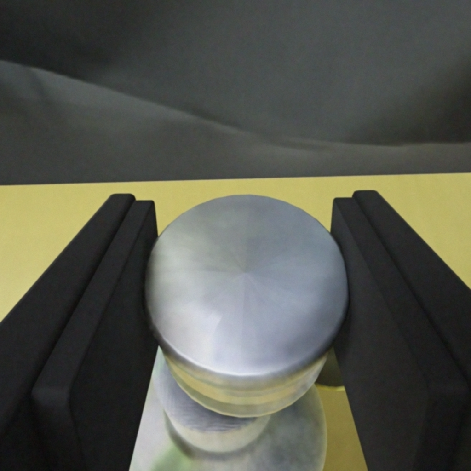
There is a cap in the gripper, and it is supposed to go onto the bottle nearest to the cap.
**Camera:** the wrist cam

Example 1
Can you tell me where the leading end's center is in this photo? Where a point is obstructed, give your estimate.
(244, 332)
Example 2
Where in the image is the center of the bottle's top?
(216, 364)
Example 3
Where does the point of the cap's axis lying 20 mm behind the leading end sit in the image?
(245, 280)
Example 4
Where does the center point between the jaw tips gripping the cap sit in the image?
(244, 258)
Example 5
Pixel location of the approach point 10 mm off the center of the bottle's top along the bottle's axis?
(213, 346)
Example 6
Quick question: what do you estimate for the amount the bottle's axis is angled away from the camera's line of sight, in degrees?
19°
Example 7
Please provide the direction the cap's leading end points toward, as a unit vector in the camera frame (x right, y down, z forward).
[0.01, 0.54, 0.84]
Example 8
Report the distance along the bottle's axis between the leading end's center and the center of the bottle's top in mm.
18.0 mm
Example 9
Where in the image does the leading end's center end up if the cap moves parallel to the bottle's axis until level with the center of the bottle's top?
(244, 365)
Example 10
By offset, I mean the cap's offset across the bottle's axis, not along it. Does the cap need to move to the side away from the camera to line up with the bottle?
Yes
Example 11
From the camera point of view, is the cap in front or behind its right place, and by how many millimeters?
In front, 0.7 mm
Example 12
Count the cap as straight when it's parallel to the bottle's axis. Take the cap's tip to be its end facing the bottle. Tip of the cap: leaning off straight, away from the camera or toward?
Away
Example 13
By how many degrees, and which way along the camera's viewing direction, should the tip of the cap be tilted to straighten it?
2° toward the camera
